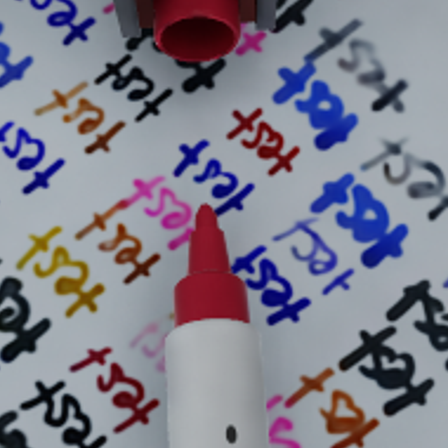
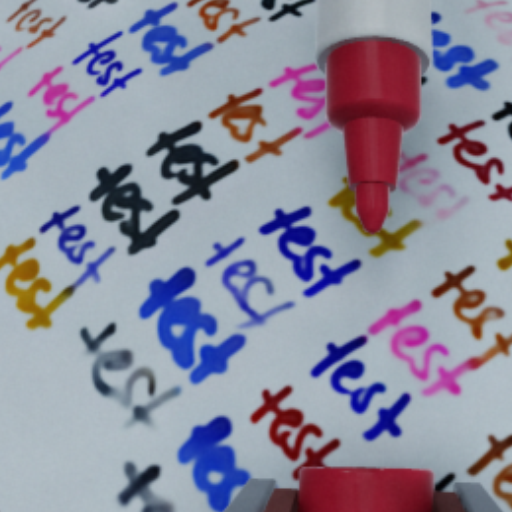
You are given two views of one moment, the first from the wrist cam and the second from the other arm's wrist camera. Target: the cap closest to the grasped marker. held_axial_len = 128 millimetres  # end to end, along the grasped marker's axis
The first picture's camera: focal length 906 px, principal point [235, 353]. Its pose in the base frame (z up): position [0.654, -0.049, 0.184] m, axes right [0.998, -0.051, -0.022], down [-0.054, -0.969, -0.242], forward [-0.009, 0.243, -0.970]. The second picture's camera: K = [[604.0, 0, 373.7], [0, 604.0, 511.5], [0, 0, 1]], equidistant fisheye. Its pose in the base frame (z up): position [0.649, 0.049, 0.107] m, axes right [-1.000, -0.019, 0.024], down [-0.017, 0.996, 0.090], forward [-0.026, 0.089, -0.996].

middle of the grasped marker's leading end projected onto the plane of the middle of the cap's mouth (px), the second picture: [367, 467]
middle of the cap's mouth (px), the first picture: [197, 39]
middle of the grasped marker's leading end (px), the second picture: [372, 235]
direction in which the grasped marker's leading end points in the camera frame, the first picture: [-0.06, -0.93, 0.37]
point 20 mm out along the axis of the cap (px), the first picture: [202, 136]
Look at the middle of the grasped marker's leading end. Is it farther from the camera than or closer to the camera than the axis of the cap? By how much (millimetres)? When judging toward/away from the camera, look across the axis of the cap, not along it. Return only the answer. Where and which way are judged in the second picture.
farther, 4.2 mm
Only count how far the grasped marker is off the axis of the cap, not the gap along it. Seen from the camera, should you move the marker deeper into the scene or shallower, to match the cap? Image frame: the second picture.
Shallower
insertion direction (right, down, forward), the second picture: [-0.02, 1.00, 0.08]
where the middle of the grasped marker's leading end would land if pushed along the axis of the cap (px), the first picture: [198, 51]
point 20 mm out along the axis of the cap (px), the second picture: [369, 305]
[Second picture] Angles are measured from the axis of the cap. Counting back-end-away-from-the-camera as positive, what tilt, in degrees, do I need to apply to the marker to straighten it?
8 degrees
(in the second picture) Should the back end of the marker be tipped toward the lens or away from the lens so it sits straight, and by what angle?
Away from the lens, 8°
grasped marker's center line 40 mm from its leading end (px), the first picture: [217, 409]
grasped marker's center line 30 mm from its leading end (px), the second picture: [373, 45]
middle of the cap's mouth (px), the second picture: [366, 468]
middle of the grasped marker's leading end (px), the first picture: [205, 203]
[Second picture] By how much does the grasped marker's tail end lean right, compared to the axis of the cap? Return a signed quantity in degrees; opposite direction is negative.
-1
